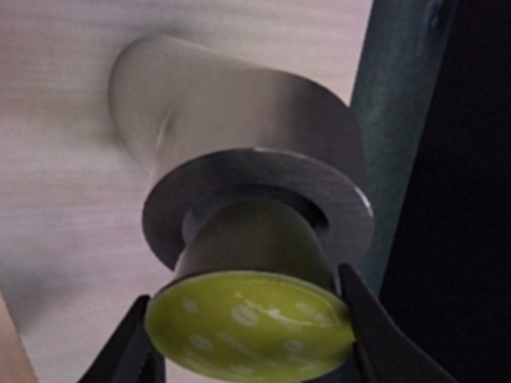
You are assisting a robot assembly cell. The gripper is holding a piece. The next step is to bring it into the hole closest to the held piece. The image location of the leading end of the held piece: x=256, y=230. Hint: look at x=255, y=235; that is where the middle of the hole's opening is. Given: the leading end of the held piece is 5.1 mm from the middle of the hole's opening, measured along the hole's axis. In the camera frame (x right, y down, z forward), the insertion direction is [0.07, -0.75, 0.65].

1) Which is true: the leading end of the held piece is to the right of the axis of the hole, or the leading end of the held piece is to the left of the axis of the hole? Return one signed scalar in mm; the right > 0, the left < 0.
0.2
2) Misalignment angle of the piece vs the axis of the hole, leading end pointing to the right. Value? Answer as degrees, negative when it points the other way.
0.6
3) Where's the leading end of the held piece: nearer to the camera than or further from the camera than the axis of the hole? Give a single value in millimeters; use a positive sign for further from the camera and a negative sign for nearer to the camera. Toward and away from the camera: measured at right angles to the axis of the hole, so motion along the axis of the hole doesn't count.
-8.7
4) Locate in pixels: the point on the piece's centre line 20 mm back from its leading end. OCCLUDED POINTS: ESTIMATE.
x=253, y=286
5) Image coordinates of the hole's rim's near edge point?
x=258, y=183
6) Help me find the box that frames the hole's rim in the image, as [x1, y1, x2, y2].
[182, 183, 330, 278]
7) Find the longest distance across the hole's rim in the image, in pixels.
149
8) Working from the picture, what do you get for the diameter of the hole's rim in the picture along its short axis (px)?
95
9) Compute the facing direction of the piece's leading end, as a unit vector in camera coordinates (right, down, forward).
[0.08, -0.74, 0.66]
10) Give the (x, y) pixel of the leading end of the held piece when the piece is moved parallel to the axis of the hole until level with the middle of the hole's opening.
x=257, y=217
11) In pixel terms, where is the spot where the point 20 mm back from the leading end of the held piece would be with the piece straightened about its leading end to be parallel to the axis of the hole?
x=254, y=287
